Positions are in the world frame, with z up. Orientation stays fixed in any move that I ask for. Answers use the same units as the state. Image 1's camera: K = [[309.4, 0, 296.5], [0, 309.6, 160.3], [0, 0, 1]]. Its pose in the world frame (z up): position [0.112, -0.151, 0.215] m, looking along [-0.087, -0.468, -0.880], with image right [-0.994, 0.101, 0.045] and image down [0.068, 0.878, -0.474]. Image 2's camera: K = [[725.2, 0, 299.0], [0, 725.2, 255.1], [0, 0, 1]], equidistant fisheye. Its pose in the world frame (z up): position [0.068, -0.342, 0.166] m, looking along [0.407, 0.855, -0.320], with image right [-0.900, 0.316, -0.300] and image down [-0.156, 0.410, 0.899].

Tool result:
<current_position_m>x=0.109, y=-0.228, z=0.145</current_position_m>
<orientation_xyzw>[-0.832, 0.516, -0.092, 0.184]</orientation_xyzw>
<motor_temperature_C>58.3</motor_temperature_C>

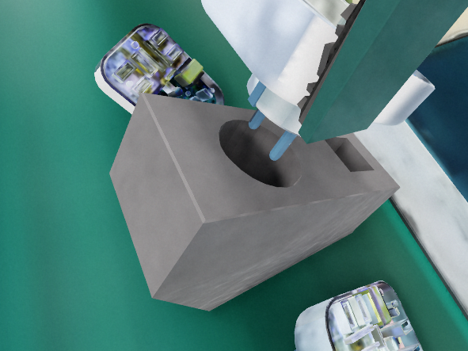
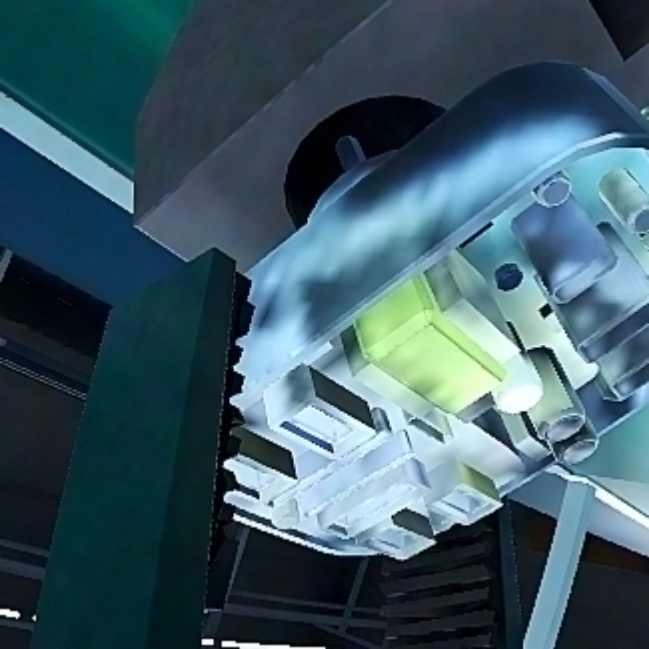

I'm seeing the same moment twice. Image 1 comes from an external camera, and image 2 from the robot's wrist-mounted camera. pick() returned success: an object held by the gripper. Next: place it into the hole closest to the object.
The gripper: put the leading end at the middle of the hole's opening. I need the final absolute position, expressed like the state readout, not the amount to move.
x=0.109, y=-0.224, z=0.145
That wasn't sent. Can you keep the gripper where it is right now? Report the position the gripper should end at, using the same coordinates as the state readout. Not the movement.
x=0.109, y=-0.228, z=0.145
